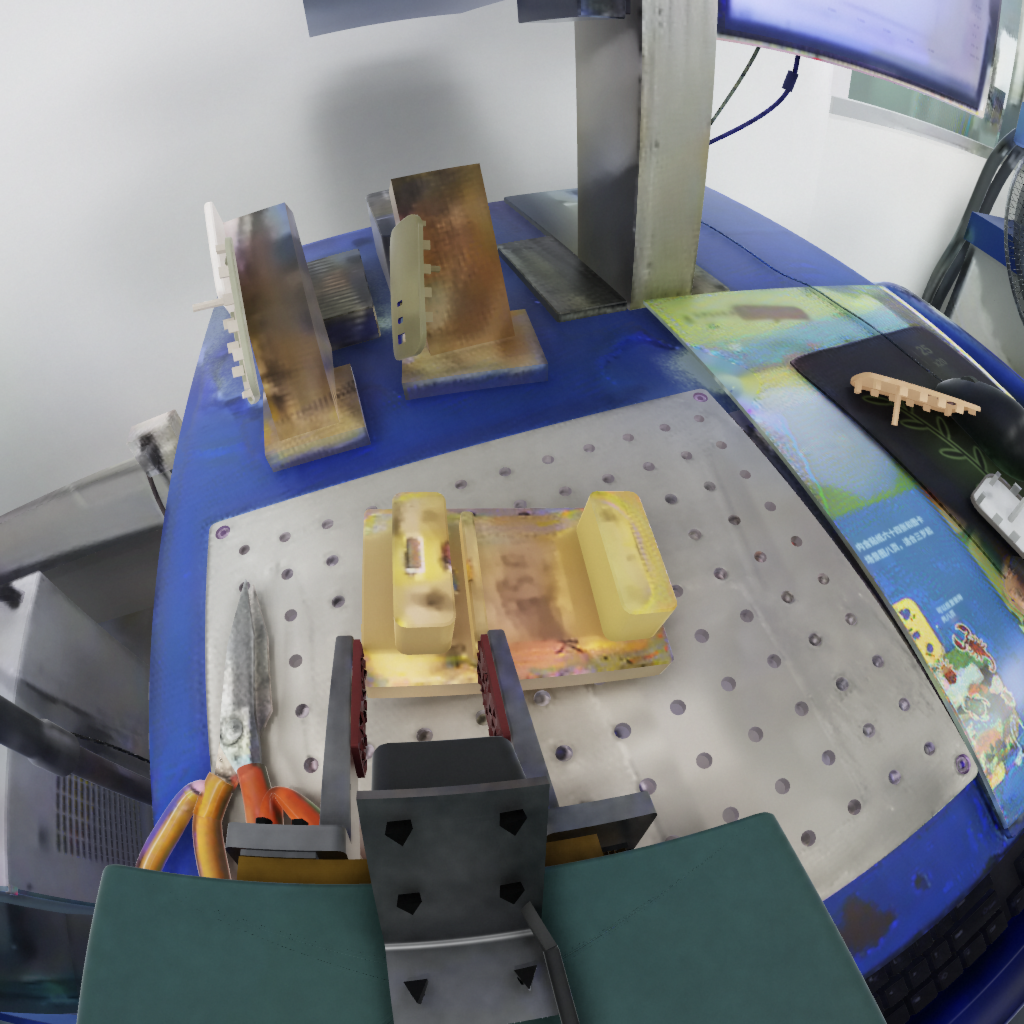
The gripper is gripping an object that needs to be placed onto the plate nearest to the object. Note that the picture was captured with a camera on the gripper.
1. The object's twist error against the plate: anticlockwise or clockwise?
The twist error is clockwise.
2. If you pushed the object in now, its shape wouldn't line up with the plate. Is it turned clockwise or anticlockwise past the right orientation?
It's turned clockwise past it.
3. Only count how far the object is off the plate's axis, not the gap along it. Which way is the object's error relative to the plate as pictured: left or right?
Left
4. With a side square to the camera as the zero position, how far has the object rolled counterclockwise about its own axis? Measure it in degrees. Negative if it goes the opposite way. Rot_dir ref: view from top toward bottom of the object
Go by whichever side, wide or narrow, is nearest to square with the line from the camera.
23
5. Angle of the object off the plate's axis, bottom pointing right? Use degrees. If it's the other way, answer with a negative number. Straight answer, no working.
-13
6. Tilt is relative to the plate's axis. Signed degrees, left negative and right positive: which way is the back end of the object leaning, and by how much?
+13°
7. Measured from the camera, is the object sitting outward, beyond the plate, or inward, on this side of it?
Outward
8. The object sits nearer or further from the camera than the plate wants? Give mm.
Further, 18 mm.
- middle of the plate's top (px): [556, 662]
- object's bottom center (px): [508, 601]
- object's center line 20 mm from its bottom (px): [517, 573]
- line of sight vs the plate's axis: 23 degrees
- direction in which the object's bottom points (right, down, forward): [-0.16, 0.64, 0.75]
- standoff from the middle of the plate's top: 21 mm
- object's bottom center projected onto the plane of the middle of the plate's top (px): [511, 625]
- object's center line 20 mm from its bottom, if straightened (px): [505, 573]
